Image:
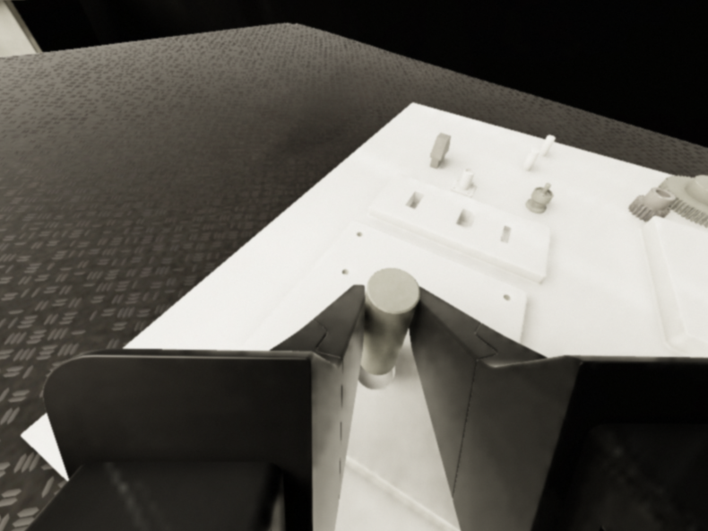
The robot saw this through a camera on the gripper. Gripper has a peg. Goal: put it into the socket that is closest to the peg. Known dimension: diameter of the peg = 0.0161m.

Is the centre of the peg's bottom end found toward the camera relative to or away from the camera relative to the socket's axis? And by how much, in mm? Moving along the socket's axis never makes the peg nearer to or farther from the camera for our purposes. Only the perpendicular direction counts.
Away, 2.1 mm
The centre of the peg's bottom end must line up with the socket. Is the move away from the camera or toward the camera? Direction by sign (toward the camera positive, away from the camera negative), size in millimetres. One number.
2.1
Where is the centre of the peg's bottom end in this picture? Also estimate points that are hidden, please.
[377, 355]
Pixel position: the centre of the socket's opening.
[375, 367]
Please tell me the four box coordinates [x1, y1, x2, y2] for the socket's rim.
[355, 347, 395, 389]
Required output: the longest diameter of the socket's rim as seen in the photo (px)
42 px
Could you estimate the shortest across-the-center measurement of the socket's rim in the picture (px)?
40 px
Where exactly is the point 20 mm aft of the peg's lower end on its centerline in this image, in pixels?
[382, 333]
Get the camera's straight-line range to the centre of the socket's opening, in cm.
14.0 cm
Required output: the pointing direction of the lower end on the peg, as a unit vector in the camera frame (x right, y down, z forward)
[-0.09, 0.69, 0.72]
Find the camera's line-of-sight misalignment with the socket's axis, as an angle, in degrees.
21 degrees
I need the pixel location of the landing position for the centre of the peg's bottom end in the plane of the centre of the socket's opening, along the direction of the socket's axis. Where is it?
[376, 362]
